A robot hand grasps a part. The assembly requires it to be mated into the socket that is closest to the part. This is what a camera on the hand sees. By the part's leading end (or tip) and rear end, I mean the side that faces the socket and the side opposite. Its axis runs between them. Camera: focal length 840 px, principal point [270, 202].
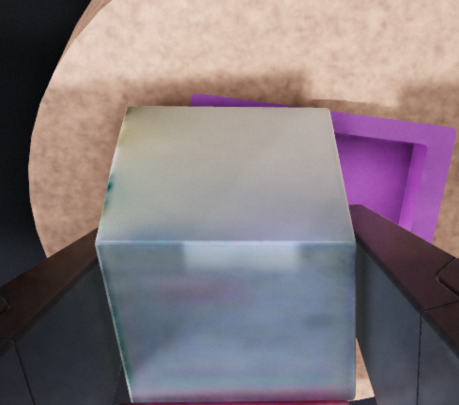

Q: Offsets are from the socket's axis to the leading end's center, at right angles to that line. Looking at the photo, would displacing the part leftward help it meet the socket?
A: No
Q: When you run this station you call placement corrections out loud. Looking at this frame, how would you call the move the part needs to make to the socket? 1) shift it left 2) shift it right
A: 2
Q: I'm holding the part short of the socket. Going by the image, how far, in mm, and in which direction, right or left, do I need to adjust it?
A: 15.5 mm, right
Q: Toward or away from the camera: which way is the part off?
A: Toward the camera
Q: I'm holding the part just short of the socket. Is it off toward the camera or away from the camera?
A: It's off toward the camera.
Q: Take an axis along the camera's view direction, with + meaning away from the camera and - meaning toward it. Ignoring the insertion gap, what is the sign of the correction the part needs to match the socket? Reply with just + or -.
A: +
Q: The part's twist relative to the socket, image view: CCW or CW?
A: CCW
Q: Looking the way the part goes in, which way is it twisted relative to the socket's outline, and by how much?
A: Counterclockwise, 7°
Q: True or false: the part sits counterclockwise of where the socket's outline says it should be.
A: True.
